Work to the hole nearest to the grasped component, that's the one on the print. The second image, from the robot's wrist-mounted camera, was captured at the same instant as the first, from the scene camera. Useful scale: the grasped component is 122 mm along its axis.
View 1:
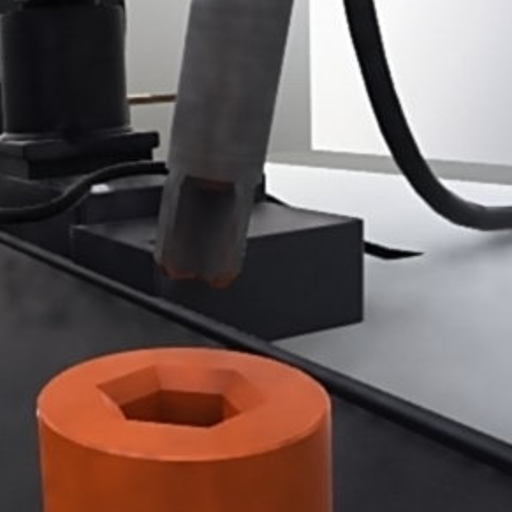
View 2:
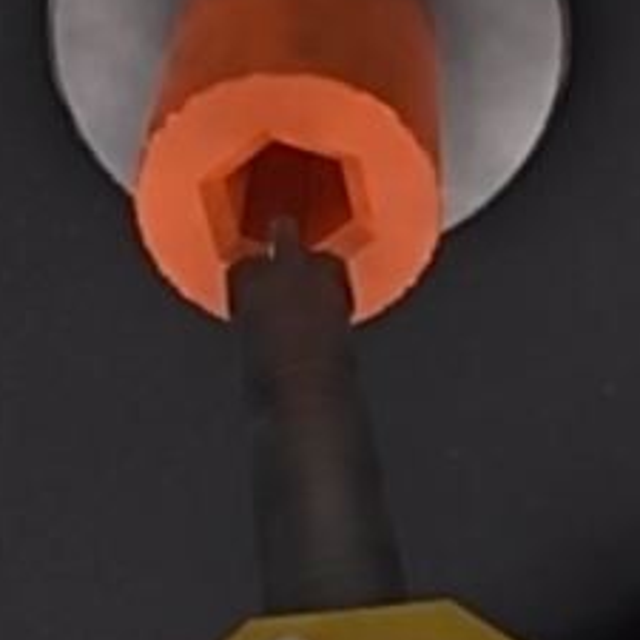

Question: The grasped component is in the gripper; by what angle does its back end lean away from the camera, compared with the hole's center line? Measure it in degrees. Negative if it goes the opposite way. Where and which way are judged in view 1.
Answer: -1
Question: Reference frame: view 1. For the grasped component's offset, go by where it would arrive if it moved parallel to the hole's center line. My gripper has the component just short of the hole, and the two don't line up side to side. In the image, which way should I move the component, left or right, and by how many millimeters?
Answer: Left, 2 mm
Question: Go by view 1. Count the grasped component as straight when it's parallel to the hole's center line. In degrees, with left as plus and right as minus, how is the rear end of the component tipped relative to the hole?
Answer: -11°
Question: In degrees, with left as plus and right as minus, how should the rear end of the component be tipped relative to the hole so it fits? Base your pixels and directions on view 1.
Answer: +11°
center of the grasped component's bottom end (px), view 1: [196, 275]
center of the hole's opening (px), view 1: [179, 392]
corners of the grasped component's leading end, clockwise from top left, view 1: [162, 260], [237, 274], [233, 293], [151, 277]
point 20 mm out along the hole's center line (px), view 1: [171, 190]
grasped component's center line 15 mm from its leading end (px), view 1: [221, 120]
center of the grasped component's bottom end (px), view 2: [284, 261]
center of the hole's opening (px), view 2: [287, 210]
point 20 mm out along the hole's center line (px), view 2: [272, 341]
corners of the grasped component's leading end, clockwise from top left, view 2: [280, 204], [347, 256], [289, 317], [222, 267]
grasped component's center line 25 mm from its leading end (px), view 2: [306, 410]
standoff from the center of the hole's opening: 12 mm
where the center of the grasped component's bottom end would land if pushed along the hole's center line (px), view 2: [292, 190]
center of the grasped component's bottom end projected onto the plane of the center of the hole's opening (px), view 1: [200, 389]
